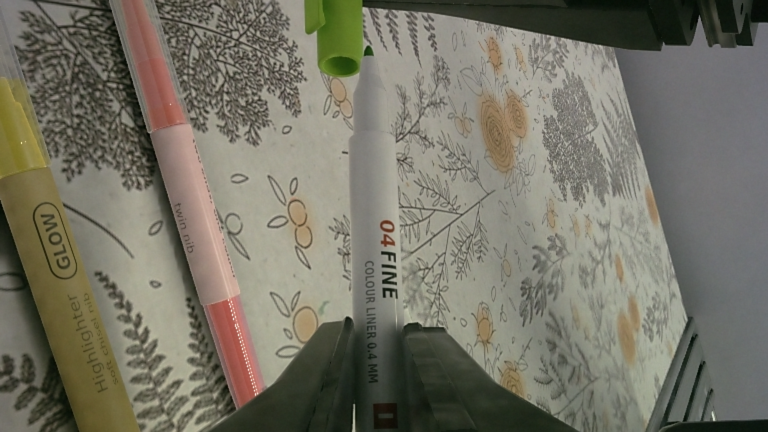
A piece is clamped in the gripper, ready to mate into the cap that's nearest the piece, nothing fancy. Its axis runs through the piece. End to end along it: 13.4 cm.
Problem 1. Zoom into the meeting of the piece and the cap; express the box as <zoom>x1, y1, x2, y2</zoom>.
<zoom>270, 0, 490, 220</zoom>
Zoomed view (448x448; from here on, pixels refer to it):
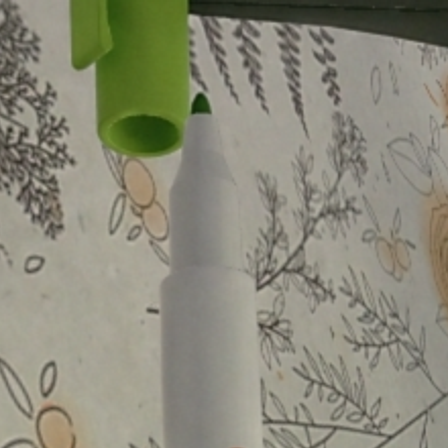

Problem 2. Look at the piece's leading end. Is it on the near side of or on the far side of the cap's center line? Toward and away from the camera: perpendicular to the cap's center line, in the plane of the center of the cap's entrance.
near side
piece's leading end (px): [200, 92]
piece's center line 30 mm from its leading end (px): [209, 341]
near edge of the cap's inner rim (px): [142, 114]
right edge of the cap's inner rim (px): [179, 133]
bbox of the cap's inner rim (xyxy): [108, 115, 178, 151]
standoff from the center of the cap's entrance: 2.0 mm
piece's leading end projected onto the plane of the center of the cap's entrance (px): [199, 77]
